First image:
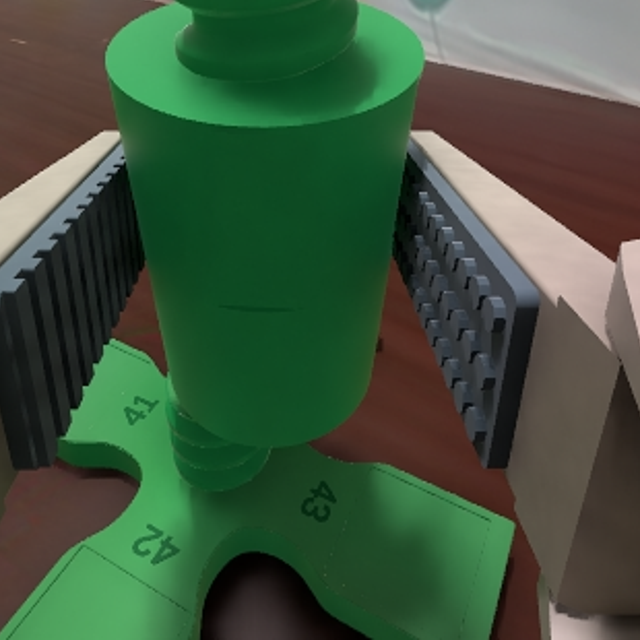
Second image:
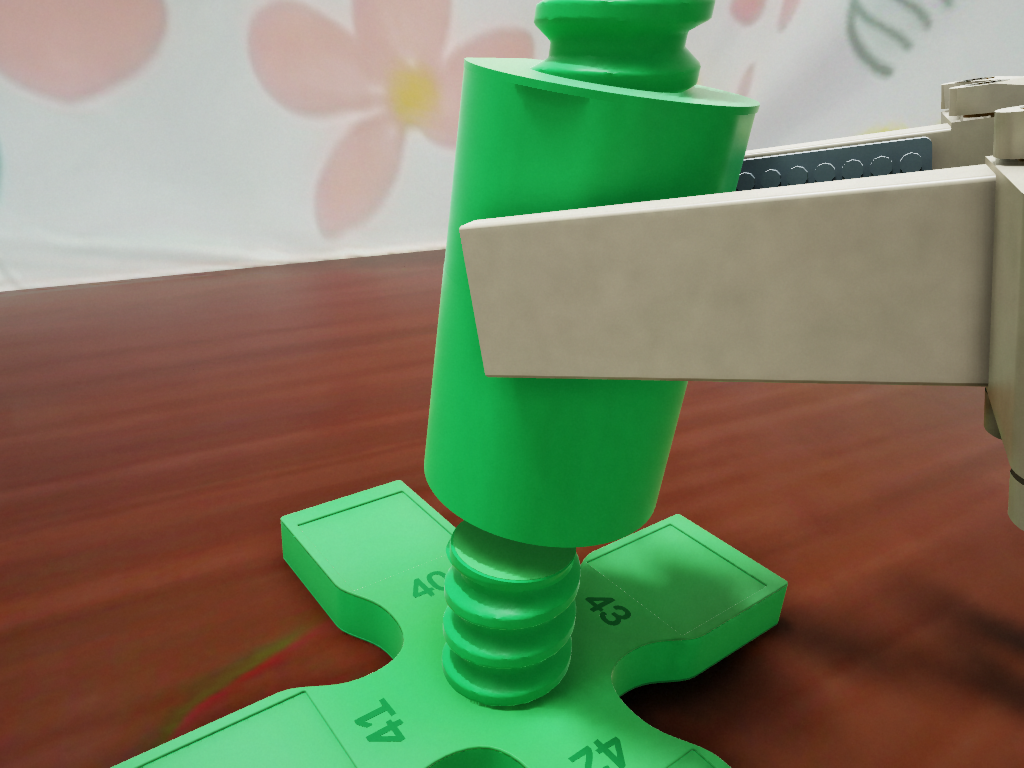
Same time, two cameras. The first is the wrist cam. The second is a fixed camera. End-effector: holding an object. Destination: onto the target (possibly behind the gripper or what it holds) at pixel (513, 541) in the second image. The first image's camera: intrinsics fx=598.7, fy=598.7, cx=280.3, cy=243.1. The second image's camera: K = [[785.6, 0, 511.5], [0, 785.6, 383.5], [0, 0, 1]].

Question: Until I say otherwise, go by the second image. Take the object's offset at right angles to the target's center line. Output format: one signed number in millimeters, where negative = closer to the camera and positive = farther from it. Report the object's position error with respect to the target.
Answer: 11
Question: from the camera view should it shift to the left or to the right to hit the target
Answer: to the left
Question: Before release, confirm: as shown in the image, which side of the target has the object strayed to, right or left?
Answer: Right
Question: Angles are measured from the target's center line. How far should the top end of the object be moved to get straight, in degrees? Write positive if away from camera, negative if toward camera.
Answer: +2°
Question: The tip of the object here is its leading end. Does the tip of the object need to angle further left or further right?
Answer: Further right
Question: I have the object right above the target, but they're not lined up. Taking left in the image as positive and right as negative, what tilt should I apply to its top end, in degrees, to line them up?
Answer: 4°
